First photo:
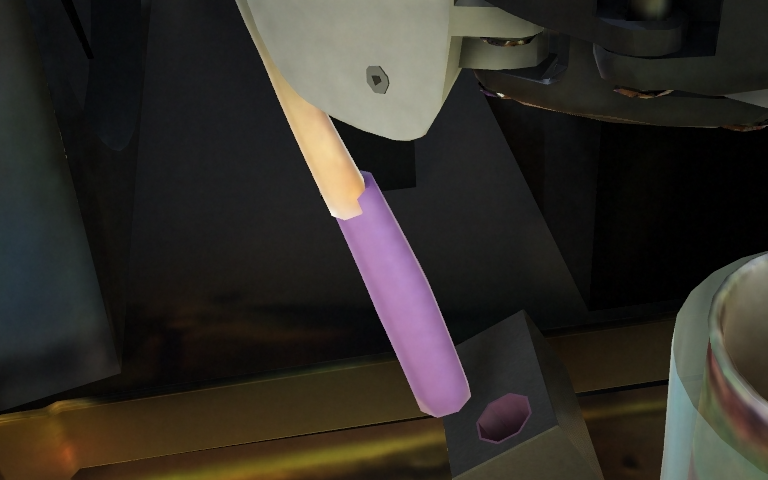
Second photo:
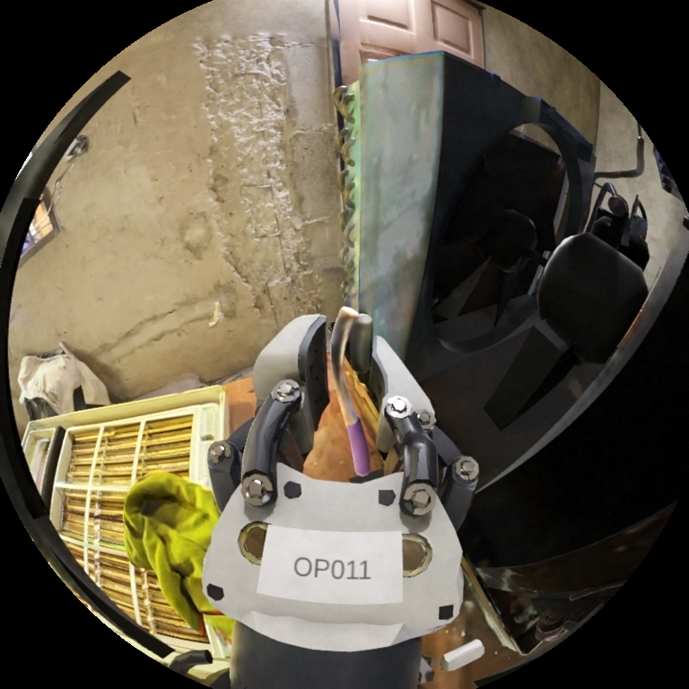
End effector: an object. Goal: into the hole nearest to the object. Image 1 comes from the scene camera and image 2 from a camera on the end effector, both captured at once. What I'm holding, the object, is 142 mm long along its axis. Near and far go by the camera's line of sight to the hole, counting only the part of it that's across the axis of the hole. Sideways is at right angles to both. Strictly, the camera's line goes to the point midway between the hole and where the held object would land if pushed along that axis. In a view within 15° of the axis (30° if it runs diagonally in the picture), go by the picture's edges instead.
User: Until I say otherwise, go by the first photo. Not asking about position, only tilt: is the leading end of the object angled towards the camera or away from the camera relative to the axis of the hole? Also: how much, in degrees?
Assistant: 9° away
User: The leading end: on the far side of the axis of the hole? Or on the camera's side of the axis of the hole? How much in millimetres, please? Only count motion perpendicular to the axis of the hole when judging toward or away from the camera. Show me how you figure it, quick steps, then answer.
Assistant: The first photo: leading end at (444, 396), hole at (503, 417)
The second photo: leading end at (362, 470), hole at (365, 486)
Let g be the gap along the axis, d the offset away from the first photo's camera, and s the offset to the right in the first photo
s ≈ -7.4 mm
In the first photo it looks 12.1 mm out along the axis: 0.77 g + 0.64 d + 0.01 s = 12.1
In the second photo it looks -0.3 mm across the axis (right is positive): 0.83 d + 0.55 s = -0.3
Solving: g = 12.0 mm, d = 4.5 mm
Answer: 4.5 mm to the far side
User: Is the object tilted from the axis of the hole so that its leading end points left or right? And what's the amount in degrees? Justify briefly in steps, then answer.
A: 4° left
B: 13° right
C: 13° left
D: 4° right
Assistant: Leading end at (444, 396)
50 mm back along its center line: (377, 229)
If it were straight, that would be at (319, 246)
The difference has a component of 54.8 px right
At about 4.88 px/mm, that's 54.8 / 4.88 = 11.2 mm
Its back end leans asin(11.2 / 50) = 13° that way, so its leading end points left
Answer: C
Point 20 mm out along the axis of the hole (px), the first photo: (459, 362)
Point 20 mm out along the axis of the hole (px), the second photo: (363, 470)
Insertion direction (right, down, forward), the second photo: [0.12, 0.96, 0.26]
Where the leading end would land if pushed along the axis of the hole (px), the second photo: (364, 479)
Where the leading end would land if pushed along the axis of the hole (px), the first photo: (471, 428)
